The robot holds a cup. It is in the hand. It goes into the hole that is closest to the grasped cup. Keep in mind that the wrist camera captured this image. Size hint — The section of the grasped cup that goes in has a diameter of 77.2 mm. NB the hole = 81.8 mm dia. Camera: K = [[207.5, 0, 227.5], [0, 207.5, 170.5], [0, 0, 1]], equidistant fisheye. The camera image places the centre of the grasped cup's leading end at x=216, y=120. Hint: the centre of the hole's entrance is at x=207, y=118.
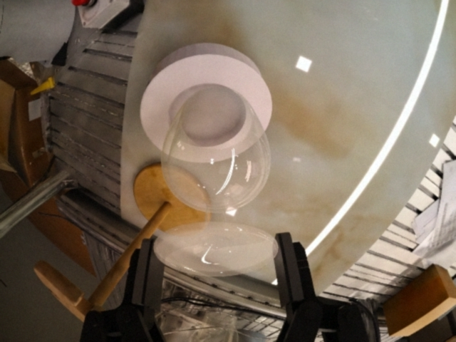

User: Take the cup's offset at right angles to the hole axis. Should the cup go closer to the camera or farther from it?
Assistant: Farther

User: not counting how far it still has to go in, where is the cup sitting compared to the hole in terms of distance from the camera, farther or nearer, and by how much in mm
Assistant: nearer, 2.6 mm

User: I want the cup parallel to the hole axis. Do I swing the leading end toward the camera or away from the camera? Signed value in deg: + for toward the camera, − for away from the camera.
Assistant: 8.1

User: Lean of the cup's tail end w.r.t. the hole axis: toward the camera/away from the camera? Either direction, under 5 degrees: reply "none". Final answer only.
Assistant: toward

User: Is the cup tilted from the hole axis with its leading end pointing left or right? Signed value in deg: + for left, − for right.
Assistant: -5.3

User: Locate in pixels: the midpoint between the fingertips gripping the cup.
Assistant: x=216, y=246

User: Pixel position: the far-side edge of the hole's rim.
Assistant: x=211, y=146

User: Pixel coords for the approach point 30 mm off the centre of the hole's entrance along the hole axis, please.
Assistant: x=209, y=137

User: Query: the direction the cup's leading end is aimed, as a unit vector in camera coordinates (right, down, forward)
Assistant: [-0.04, -0.69, 0.73]

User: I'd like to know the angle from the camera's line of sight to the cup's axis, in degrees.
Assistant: 29.5 degrees

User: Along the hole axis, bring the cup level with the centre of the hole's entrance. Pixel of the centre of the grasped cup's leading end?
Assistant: x=215, y=115
